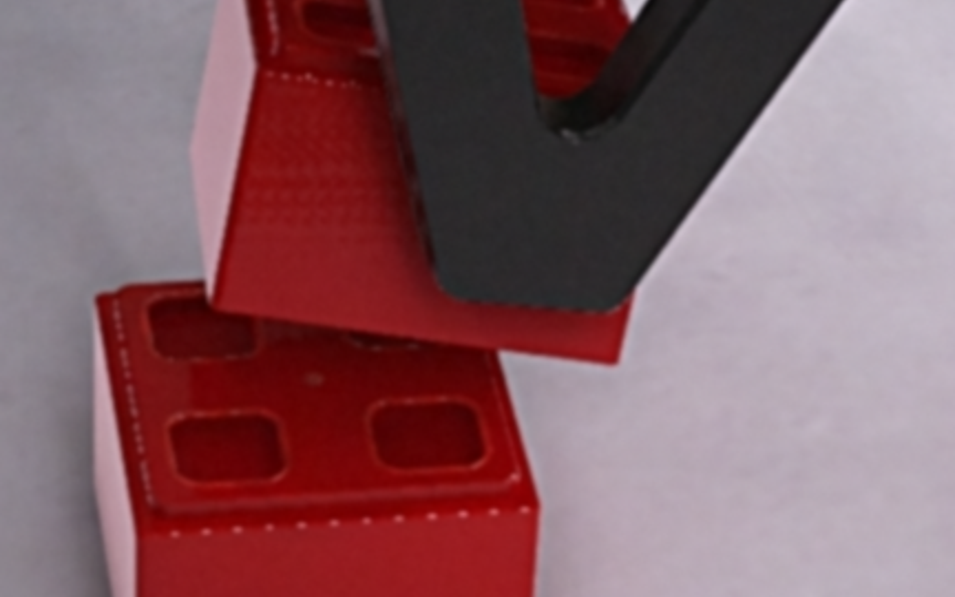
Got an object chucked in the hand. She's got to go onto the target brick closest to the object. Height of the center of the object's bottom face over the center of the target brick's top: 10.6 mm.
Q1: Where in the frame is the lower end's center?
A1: [398, 255]
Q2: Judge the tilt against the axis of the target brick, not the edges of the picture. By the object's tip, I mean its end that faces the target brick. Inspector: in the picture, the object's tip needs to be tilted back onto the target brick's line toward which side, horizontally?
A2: Right
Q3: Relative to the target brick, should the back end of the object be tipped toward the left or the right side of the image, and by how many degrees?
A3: Toward the left side, 9 degrees
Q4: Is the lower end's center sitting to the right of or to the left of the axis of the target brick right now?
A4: Right
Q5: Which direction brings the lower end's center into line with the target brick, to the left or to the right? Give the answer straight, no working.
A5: Left
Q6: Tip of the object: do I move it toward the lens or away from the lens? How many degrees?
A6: Away from the lens, 13°
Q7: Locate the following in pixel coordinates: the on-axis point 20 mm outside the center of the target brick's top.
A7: [320, 166]
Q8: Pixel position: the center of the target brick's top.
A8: [313, 378]
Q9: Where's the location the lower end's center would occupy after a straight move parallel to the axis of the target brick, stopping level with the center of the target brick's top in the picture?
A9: [393, 366]
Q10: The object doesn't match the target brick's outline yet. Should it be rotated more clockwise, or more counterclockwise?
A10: It should be rotated more counterclockwise.
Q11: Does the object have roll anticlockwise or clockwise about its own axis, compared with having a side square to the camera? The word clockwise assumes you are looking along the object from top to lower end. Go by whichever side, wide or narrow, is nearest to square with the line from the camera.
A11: Anticlockwise
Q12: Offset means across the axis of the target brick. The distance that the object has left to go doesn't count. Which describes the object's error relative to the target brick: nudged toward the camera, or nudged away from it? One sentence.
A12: It's nudged away from the camera.
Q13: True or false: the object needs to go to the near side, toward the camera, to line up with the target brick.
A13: True
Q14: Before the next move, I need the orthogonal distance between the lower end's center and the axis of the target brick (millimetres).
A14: 6 mm
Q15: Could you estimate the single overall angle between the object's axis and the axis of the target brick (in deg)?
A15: 16°
